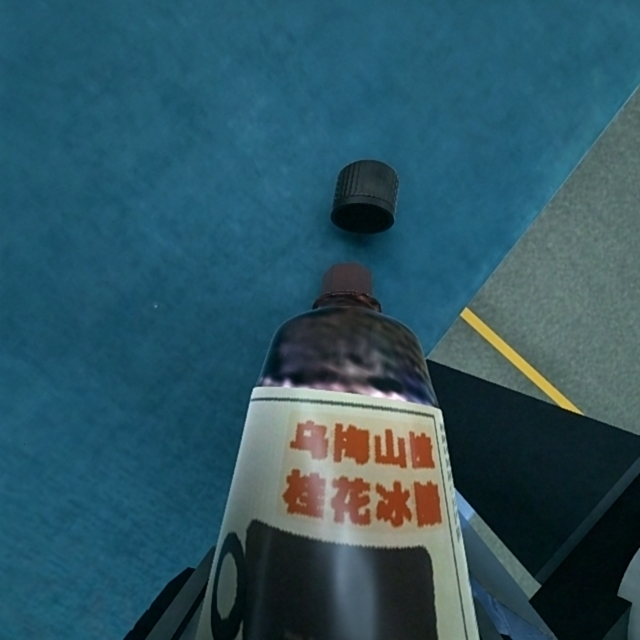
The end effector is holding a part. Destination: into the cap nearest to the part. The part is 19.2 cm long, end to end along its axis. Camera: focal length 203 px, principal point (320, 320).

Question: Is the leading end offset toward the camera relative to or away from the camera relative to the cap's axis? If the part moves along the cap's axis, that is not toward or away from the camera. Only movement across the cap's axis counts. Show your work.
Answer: Leading end at (347, 279), cap at (361, 220)
Gap along the axis ≈ 29.1 mm
Pushed straight in, it lands at (356, 222)
Its miss has a component of 2.0 px away from the camera
Scale that way ≈ 1.02 px/mm
Offset = 2.0 / 1.02 = 2.0 mm
Final answer: away
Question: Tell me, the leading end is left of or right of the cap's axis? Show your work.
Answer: Leading end at (347, 279), cap at (361, 220)
Gap along the axis ≈ 29.1 mm
Pushed straight in, it lands at (356, 222)
Its miss has a component of 4.9 px left
Scale that way ≈ 2.03 px/mm
Offset = 4.9 / 2.03 = 2.4 mm
Final answer: left
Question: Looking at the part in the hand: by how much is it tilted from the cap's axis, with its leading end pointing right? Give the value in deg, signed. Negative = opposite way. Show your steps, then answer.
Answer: Leading end at (347, 279)
50 mm back along its center line: (343, 381)
If it were straight, that would be at (332, 378)
The difference has a component of 10.6 px right
At about 2.26 px/mm, that's 10.6 / 2.26 = 4.7 mm
Its tail end leans asin(4.7 / 50) = 5° that way, so its leading end points left
Final answer: -5
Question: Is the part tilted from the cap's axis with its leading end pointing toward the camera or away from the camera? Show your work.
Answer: If it were straight, the part would be seen about 78° from end-on
It's seen about 51° from end-on
Its tail end leans 78 - 51 = 27° toward the camera, so its leading end points away from the camera
Final answer: away
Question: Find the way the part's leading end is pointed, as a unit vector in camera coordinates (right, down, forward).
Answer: [0.09, -0.88, 0.46]
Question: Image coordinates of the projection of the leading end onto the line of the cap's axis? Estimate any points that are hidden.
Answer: (352, 279)
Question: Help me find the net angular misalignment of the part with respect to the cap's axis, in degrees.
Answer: 27°
